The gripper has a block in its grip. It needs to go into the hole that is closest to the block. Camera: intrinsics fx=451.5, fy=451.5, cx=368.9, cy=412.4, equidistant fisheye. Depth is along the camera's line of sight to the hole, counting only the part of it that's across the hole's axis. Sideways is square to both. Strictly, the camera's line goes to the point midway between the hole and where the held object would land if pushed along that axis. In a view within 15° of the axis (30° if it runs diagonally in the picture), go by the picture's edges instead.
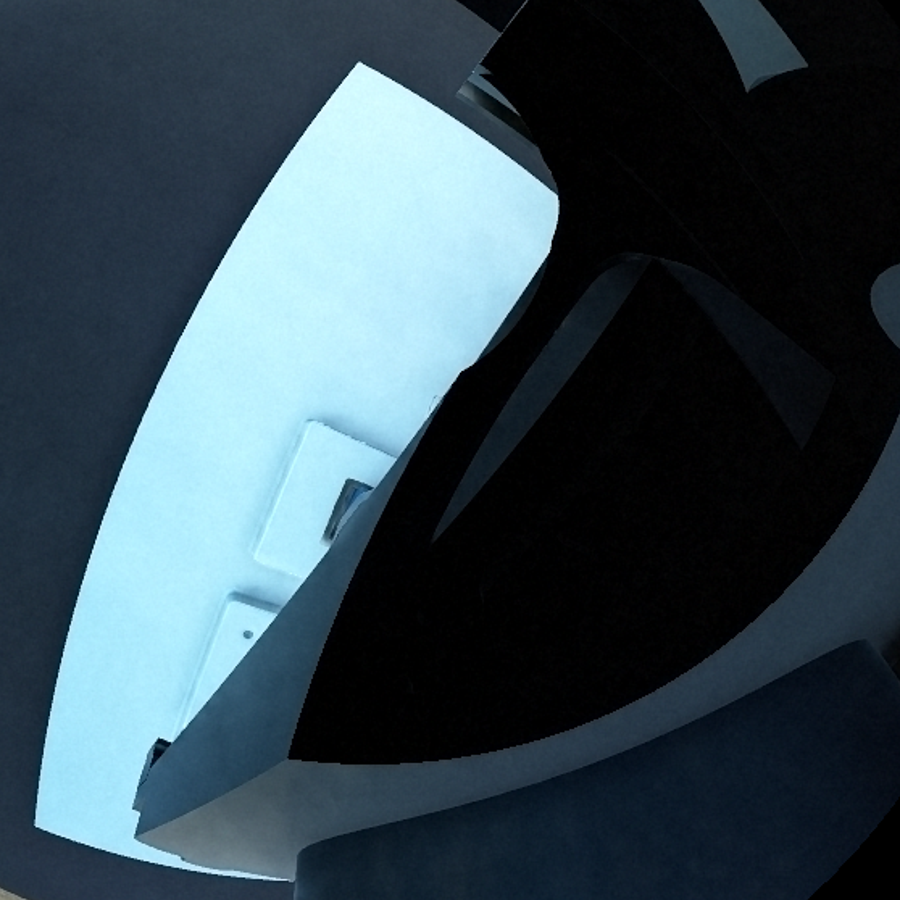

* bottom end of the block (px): (351, 517)
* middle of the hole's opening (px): (349, 516)
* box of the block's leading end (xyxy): [331, 489, 371, 545]
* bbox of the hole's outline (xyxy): [328, 485, 369, 546]
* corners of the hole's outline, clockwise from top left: (350, 485), (369, 493), (347, 546), (328, 539)
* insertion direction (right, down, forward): [-0.36, 0.04, 0.93]
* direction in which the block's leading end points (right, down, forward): [-0.27, 0.05, 0.96]
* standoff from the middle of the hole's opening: 1.5 mm
